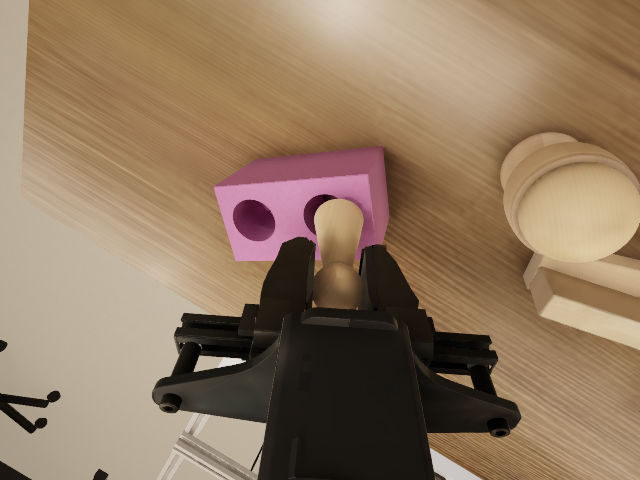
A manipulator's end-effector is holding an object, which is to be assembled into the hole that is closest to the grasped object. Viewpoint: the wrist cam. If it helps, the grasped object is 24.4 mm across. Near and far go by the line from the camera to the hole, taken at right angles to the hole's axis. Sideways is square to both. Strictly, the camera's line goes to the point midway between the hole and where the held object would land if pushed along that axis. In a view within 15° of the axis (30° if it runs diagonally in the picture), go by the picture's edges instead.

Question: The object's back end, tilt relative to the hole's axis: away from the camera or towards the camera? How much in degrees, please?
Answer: away, 1°

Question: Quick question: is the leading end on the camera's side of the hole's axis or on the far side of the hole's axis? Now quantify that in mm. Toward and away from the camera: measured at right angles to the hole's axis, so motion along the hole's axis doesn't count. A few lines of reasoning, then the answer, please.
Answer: Leading end at [338, 220], hole at [326, 217]
Gap along the axis ≈ 4.4 mm
Pushed straight in, it lands at [340, 216]
Its miss has a component of 7.8 px towards the camera
Scale that way ≈ 1.74 px/mm
Offset = 7.8 / 1.74 = 4.5 mm
Answer: camera's side, 4.5 mm

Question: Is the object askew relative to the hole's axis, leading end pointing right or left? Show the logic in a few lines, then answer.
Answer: Leading end at [338, 220]
50 mm back along its center line: [337, 289]
If it were straight, that would be at [309, 273]
The difference has a component of 32.4 px right
At about 2.6 px/mm, that's 32.4 / 2.6 = 12.5 mm
Its back end leans asin(12.5 / 50) = 14° that way, so its leading end points left
Answer: left

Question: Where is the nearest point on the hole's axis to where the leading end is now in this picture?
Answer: [324, 221]
